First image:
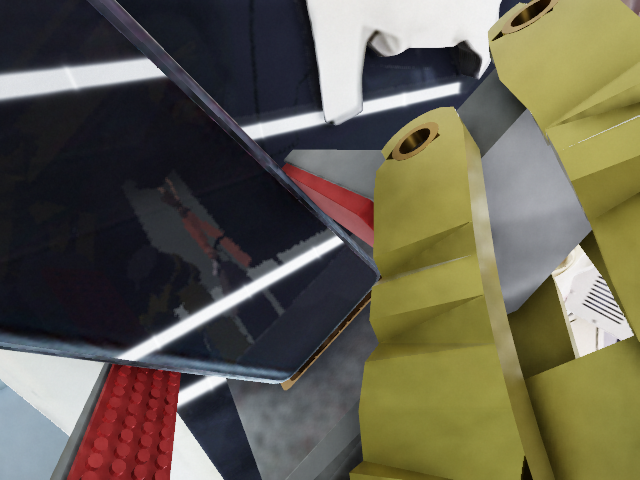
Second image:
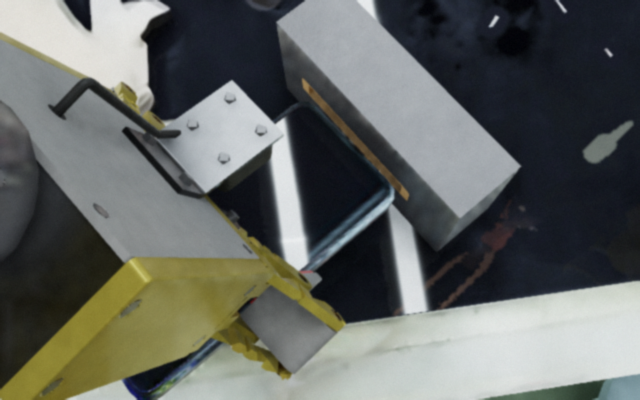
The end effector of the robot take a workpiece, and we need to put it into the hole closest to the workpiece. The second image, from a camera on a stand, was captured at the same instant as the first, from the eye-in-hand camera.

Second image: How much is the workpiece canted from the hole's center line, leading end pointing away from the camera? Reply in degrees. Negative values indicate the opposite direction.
8
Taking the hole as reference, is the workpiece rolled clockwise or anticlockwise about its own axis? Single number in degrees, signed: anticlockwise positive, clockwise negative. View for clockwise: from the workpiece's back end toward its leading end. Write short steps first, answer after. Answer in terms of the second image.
Across its leading end, its midline runs from [309, 104] to [395, 191]
Matched to the hole, that would run from [309, 104] to [395, 190]
So it's rolled about 1° clockwise
So: -1
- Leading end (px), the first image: [329, 322]
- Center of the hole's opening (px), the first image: [337, 319]
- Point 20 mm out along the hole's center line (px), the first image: [317, 305]
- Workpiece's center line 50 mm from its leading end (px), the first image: [271, 296]
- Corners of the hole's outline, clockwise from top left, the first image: [379, 260], [394, 272], [292, 383], [282, 365]
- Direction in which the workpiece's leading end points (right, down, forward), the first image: [0.48, 0.42, 0.77]
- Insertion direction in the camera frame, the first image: [0.53, 0.52, 0.67]
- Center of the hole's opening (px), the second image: [353, 138]
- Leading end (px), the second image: [351, 146]
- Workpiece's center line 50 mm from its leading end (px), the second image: [282, 202]
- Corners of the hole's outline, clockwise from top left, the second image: [308, 84], [402, 186], [400, 193], [309, 94]
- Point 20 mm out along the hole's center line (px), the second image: [325, 160]
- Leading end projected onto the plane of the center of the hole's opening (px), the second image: [357, 141]
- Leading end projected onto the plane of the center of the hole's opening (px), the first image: [334, 325]
